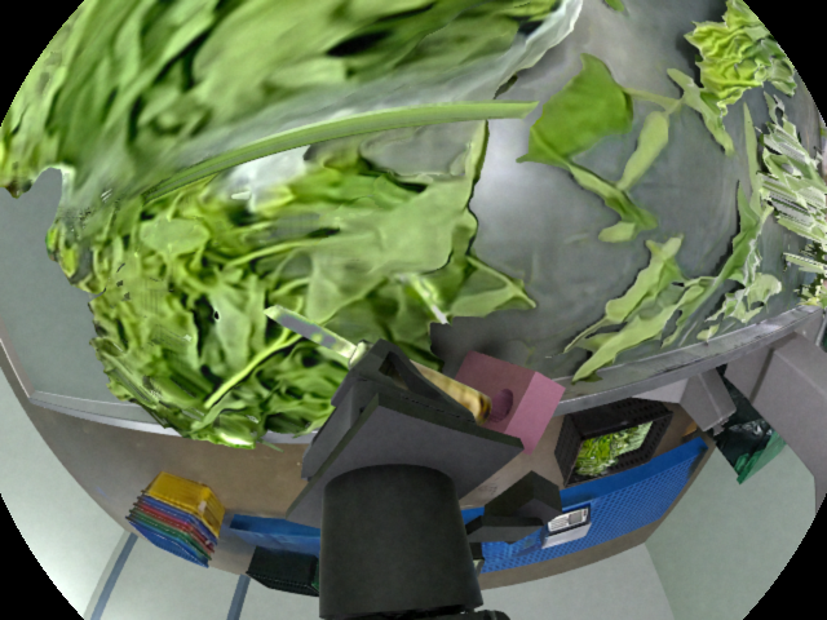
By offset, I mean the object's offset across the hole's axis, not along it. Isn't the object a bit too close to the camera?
No
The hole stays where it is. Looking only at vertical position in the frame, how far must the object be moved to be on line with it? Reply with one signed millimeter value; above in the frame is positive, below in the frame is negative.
+10 mm
